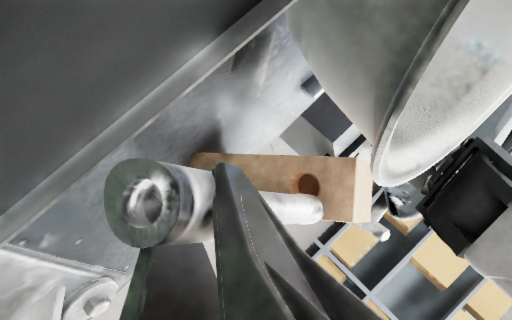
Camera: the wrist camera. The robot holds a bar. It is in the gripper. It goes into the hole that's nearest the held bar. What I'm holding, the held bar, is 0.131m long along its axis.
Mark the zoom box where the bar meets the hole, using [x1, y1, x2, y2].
[230, 160, 350, 280]
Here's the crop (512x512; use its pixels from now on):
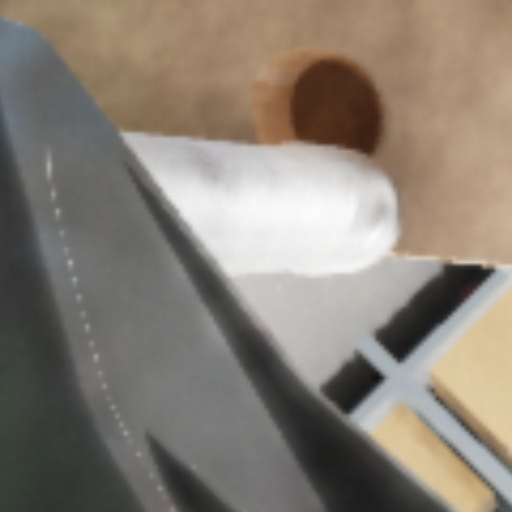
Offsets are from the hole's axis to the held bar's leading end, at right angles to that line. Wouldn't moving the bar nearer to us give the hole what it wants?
No
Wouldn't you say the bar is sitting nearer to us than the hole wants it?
Yes
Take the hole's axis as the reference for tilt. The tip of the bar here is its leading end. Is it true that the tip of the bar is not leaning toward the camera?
Yes
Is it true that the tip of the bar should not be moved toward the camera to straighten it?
No
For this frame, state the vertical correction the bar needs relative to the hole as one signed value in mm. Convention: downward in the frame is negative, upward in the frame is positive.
+10 mm
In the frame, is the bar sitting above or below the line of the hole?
Below
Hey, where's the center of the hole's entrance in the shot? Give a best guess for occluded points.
[313, 113]
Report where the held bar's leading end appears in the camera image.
[338, 206]
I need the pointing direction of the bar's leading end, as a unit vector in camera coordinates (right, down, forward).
[0.36, 0.10, 0.93]
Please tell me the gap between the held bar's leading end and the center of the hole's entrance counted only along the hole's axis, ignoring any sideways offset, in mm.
3
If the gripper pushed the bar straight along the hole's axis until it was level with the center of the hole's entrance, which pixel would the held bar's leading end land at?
[348, 207]
